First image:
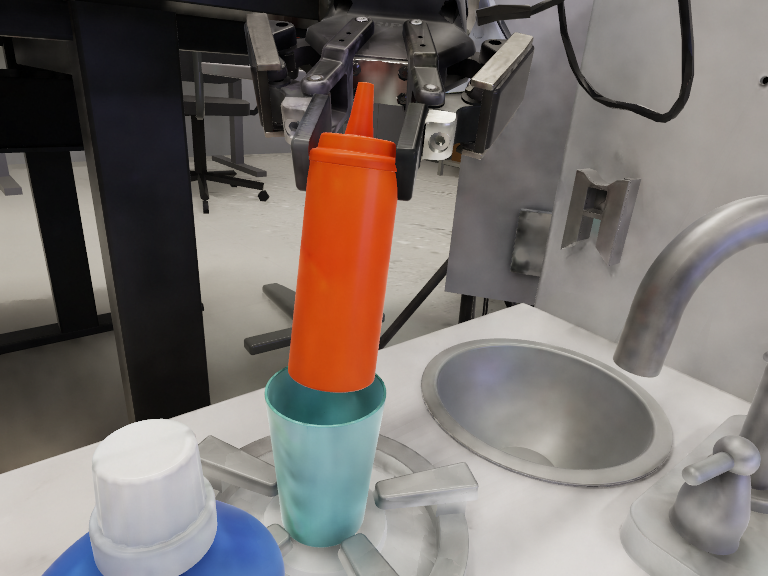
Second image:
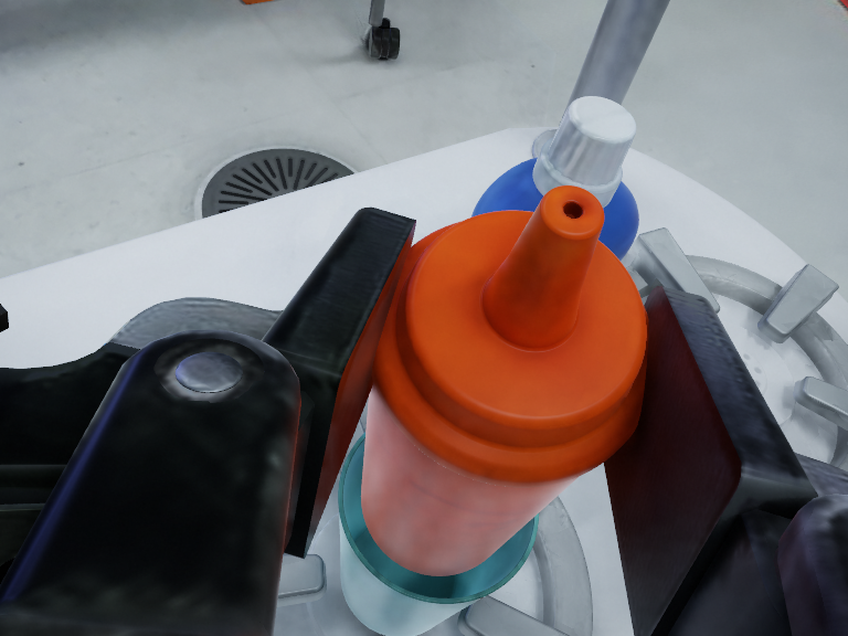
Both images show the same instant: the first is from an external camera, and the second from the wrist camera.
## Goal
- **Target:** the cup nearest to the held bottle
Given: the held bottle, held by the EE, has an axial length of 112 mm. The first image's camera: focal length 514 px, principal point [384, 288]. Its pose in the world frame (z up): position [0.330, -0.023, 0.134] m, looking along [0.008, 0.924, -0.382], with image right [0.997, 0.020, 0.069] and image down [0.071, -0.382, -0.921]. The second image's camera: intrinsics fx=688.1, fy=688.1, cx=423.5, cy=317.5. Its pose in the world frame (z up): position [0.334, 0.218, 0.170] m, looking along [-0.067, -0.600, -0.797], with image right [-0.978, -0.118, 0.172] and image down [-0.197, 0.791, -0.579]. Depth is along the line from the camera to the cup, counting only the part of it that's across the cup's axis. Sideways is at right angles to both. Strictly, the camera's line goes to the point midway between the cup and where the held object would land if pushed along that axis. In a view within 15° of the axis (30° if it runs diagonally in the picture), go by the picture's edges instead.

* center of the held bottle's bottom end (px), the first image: [331, 374]
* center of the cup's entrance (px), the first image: [326, 389]
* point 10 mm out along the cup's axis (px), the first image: [327, 367]
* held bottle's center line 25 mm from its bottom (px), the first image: [338, 315]
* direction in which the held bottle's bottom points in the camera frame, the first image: [-0.13, 0.97, 0.23]
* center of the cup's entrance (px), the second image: [440, 496]
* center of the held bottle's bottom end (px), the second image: [437, 496]
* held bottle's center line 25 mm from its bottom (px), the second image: [450, 467]
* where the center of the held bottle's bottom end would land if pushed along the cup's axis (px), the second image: [432, 504]
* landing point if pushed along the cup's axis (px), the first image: [331, 385]
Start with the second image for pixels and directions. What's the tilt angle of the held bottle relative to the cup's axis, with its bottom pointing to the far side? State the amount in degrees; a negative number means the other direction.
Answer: +10
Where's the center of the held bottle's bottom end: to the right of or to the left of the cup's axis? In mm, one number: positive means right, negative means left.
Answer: -1
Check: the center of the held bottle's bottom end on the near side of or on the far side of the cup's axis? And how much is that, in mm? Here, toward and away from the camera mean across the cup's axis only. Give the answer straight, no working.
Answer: 3 mm to the near side
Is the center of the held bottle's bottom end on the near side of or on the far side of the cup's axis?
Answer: near side
